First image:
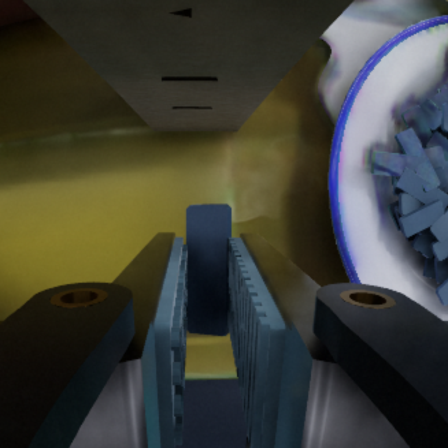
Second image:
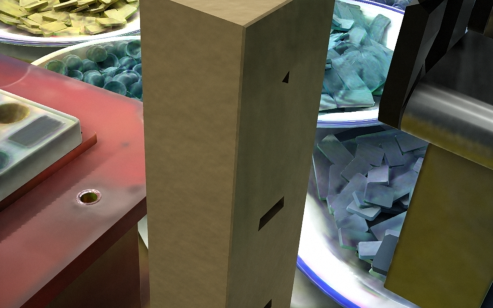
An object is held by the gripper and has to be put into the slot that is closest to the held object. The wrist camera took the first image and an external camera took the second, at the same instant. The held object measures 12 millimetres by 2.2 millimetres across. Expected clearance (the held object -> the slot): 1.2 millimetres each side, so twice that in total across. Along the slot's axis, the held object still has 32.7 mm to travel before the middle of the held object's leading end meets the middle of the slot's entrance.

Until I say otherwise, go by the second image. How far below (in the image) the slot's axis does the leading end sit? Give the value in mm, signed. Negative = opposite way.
-3.5
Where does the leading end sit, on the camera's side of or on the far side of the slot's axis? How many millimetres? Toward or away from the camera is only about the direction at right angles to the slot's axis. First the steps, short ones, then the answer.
The second image: leading end at [377, 250], slot at [271, 212]
The first image: leading end at [207, 203], slot at [189, 78]
Let g be the gap along the axis, d the offset away from the second image's camera, and s the offset downward in the second image
s ≈ -3.5 mm
In the second image it looks 31.8 mm out along the axis: 0.93 g + 0.36 d = 31.8
In the first image it looks 5.0 mm across the axis (right is positive): 0.74 d - 0.68 s = 5.0
Solving: g = 32.8 mm, d = 3.5 mm
Final answer: far side, 3.5 mm
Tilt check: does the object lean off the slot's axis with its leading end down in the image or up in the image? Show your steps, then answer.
Leading end at [377, 250]
30 mm back along its center line: [483, 288]
If it were straight, that would be at [480, 299]
The difference has a component of 10.6 px up in the image
At about 3.78 px/mm, that's 10.6 / 3.78 = 2.8 mm
Its rear end leans asin(2.8 / 30) = 5° that way, so its leading end points down in the image
Final answer: down
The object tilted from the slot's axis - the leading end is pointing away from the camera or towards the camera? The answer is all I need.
away
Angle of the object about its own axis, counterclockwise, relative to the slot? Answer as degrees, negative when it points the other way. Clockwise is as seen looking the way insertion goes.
23
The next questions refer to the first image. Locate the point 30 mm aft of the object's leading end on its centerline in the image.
[207, 318]
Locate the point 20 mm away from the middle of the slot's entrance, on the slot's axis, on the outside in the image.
[188, 154]
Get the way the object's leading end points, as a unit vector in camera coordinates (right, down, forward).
[0.00, -0.98, -0.22]
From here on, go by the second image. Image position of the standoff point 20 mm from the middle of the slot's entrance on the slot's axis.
[330, 241]
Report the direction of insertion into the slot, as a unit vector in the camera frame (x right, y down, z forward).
[-0.83, -0.37, 0.42]
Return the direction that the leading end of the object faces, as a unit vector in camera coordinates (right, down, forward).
[-0.83, -0.27, 0.49]
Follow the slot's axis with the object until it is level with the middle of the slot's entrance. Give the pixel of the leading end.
[280, 204]
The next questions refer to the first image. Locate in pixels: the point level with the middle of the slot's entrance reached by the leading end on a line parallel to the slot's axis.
[209, 79]
